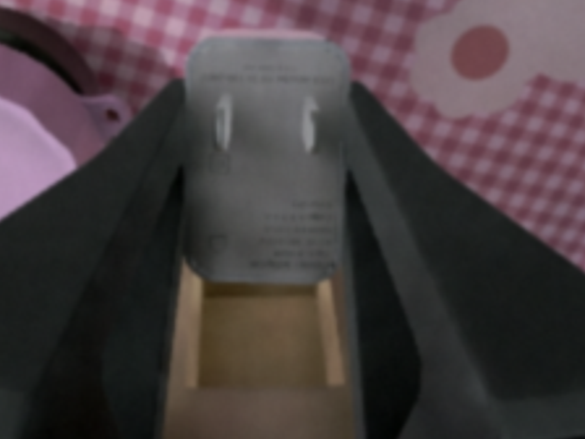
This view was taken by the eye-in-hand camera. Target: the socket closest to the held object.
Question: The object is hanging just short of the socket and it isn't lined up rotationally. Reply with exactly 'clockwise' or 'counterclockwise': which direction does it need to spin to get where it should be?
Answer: counterclockwise

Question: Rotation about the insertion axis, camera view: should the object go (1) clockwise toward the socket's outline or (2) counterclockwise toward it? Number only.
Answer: 2

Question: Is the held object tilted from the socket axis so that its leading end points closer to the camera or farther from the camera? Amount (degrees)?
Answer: 22 deg closer

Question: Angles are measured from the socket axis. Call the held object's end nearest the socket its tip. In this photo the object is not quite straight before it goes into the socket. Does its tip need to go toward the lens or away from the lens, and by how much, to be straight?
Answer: Away from the lens, 22°

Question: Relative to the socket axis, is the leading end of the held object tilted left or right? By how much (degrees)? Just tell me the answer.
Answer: 1 deg left
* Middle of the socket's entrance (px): (261, 298)
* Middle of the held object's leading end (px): (262, 241)
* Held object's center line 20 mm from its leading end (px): (265, 140)
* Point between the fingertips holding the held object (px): (266, 107)
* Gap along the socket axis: 1.63 cm
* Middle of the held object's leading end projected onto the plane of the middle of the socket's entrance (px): (262, 298)
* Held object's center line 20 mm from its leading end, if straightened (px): (263, 156)
